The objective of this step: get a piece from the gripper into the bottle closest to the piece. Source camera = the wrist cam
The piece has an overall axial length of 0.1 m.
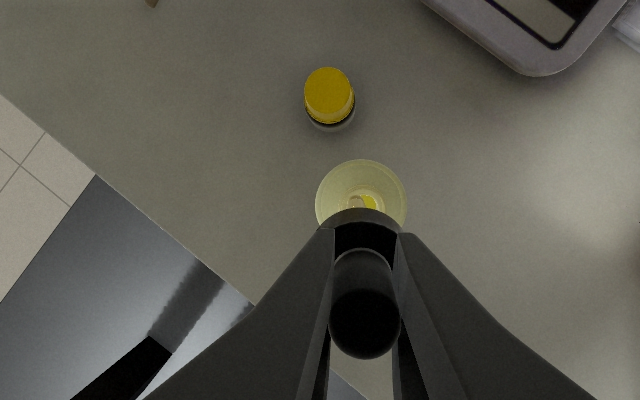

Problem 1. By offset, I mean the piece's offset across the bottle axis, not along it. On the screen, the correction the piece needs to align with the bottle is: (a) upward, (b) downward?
(b) downward
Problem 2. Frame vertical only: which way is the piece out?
Toward the top
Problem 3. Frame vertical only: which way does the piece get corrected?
Toward the bottom
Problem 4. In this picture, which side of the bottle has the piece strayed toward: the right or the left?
It has strayed toward the left.
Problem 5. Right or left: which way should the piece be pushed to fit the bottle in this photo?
It should be pushed to the right.
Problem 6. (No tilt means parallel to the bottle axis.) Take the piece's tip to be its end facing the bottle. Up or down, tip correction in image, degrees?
Down 8.7°
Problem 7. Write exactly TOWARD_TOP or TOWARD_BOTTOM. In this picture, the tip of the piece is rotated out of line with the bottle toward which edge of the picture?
TOWARD_TOP
